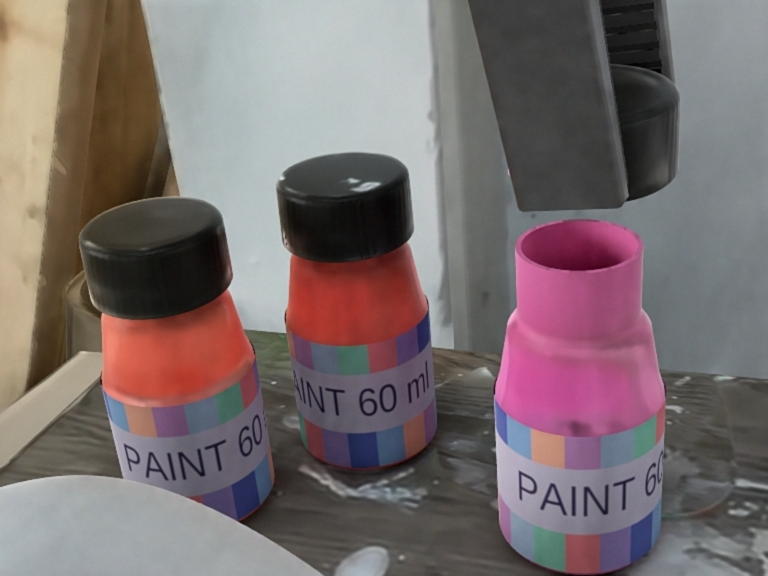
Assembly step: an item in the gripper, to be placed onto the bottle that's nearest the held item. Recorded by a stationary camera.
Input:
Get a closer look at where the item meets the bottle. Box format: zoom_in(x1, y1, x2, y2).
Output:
zoom_in(430, 80, 720, 370)
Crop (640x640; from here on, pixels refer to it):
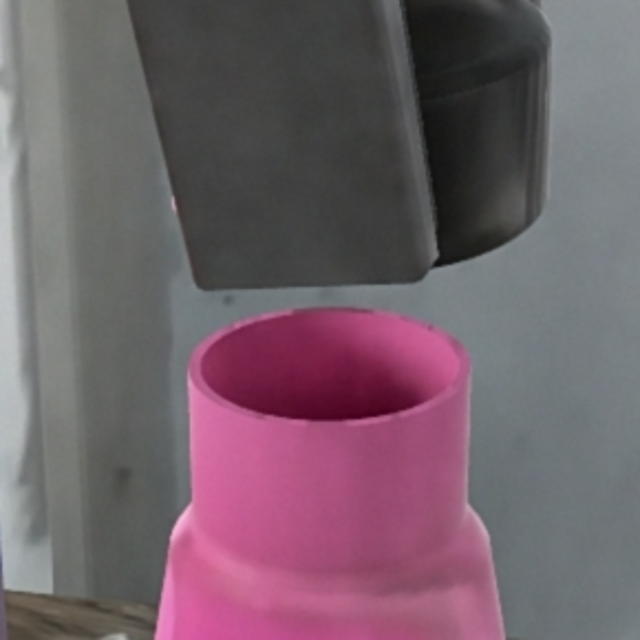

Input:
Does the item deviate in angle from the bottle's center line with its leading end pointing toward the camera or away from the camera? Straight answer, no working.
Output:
Away

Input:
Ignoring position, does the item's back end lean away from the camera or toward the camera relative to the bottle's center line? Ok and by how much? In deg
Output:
3° toward

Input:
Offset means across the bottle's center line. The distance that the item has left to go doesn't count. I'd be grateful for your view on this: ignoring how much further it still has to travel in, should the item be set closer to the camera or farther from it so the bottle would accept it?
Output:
farther

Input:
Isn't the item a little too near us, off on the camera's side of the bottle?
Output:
Yes
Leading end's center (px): x=358, y=195
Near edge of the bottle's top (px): x=327, y=427
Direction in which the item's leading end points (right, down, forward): [0.10, 0.86, 0.50]
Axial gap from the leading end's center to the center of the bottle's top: 18.5 mm
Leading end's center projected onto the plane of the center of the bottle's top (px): x=357, y=368
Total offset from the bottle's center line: 3.1 mm
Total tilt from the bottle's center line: 3°
